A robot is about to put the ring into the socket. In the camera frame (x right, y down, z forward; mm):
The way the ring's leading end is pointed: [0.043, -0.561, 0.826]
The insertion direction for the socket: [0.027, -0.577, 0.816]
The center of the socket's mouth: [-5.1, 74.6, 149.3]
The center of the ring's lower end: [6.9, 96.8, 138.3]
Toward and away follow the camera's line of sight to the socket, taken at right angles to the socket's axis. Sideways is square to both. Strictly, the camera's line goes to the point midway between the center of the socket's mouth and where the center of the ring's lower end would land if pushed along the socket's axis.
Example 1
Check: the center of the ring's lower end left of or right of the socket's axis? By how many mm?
12.6 mm right
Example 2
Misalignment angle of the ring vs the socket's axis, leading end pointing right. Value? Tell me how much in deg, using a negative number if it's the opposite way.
+1.0
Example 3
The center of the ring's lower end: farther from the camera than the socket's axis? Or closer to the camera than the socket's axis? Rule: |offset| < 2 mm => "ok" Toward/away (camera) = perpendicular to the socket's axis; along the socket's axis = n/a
Farther
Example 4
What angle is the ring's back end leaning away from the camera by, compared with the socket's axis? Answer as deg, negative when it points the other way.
-1.1
